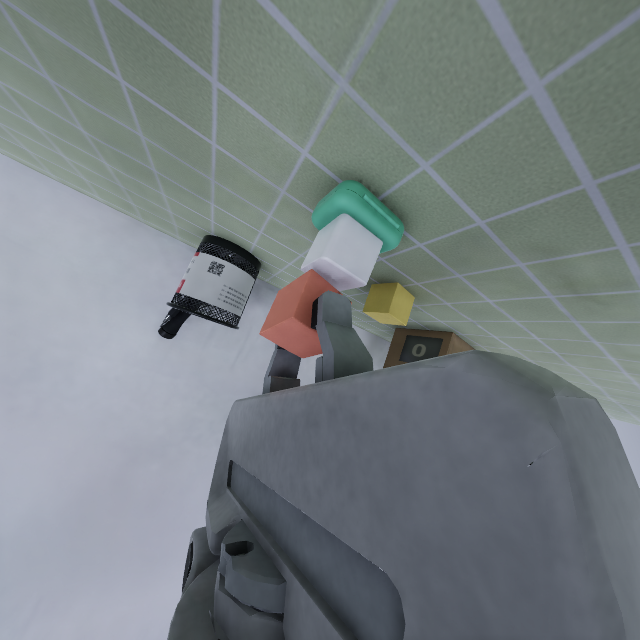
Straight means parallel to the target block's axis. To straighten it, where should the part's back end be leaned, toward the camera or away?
It should be leaned away from the camera.

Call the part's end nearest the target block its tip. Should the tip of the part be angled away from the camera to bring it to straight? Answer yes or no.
no

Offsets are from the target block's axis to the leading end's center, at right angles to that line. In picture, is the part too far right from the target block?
No

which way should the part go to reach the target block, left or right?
right

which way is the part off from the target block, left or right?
left

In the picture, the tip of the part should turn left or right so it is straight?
right

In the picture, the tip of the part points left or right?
left

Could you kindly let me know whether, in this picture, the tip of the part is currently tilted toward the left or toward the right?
The tip is tilted toward the left.

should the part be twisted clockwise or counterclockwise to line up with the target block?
counterclockwise

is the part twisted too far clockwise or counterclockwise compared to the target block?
clockwise

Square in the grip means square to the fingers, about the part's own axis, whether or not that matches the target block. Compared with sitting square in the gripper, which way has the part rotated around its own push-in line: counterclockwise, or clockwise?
It has rotated clockwise, by 10 degrees.

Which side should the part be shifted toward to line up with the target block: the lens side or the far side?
the lens side

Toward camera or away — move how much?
13.4 mm toward the camera.
